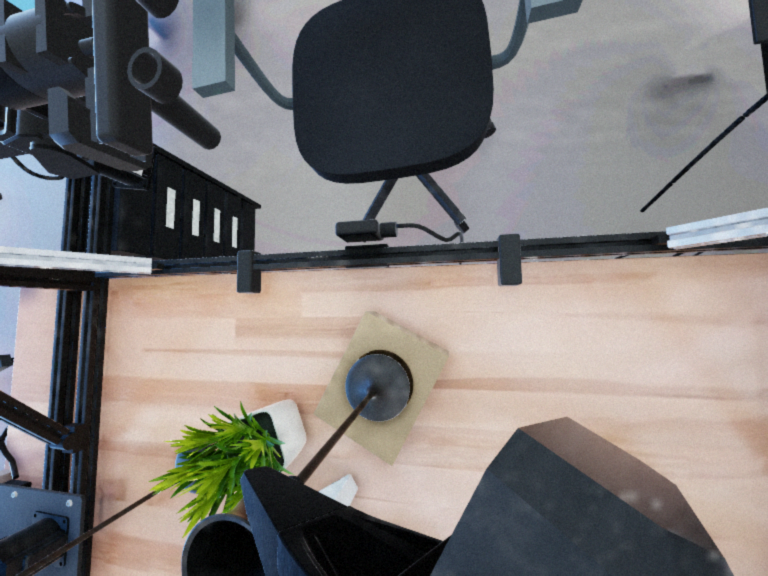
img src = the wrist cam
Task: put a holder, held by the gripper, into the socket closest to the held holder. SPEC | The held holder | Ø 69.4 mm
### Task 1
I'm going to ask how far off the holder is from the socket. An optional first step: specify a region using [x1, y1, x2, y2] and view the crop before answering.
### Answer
[260, 300, 450, 490]
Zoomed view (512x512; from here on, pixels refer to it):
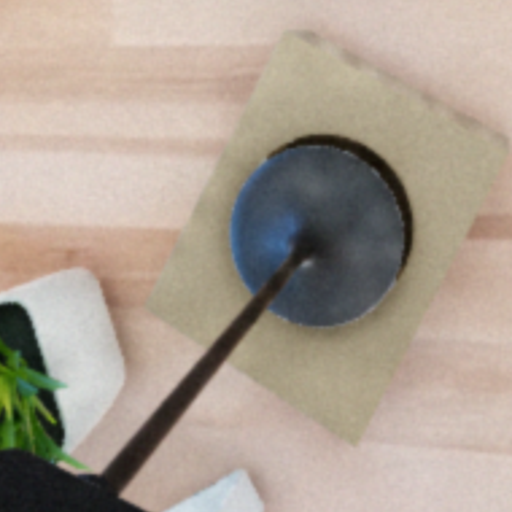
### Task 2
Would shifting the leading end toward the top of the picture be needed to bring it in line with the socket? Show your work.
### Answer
Leading end at (316,233), socket at (324,223)
Gap along the axis ≈ 1.0 mm
Pushed straight in, it lands at (317,233)
Its miss has a component of 9.5 px toward the bottom of the picture
Scale that way ≈ 2.57 px/mm
Offset = 9.5 / 2.57 = 3.7 mm
Final answer: Yes
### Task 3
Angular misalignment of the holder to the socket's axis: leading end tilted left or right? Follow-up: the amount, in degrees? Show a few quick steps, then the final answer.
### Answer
Leading end at (316,233)
50 mm back along its center line: (285,271)
If it were straight, that would be at (282,270)
The difference has a component of 3.0 px right
At about 2.89 px/mm, that's 3.0 / 2.89 = 1.0 mm
Its tail end leans asin(1.0 / 50) = 1° that way, so its leading end points left
Final answer: Left, 1 degree
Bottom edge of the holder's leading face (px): (316,323)
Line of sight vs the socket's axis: 18 degrees
